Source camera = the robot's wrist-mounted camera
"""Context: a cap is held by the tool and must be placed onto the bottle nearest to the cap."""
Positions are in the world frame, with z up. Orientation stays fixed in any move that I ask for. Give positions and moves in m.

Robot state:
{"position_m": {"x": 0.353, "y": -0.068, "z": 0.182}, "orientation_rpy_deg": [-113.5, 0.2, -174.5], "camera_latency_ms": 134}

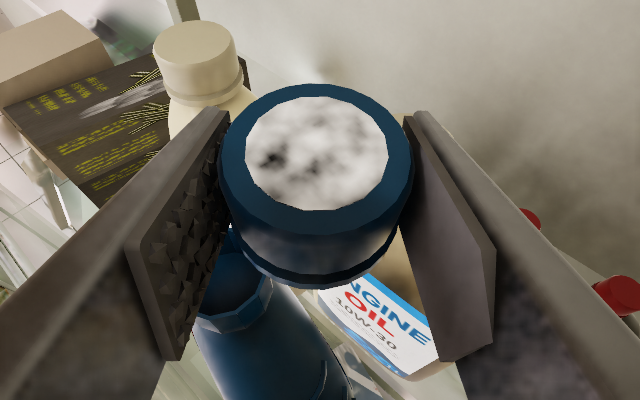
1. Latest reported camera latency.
134 ms
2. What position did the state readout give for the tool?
{"x": 0.353, "y": -0.068, "z": 0.182}
